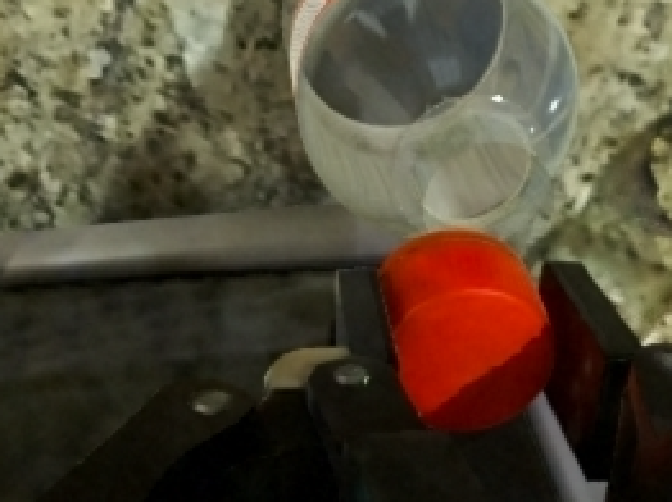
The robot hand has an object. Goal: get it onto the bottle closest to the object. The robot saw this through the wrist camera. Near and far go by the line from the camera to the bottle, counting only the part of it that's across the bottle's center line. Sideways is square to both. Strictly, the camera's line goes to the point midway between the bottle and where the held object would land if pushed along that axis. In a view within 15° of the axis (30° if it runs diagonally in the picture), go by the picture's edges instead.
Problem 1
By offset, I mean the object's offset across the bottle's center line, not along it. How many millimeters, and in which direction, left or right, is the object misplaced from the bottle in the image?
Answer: 14 mm, left

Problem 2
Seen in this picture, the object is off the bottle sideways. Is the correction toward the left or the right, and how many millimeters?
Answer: Toward the right, 14 mm

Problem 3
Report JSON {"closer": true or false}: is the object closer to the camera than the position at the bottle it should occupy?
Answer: {"closer": false}

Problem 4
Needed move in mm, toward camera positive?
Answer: 6 mm
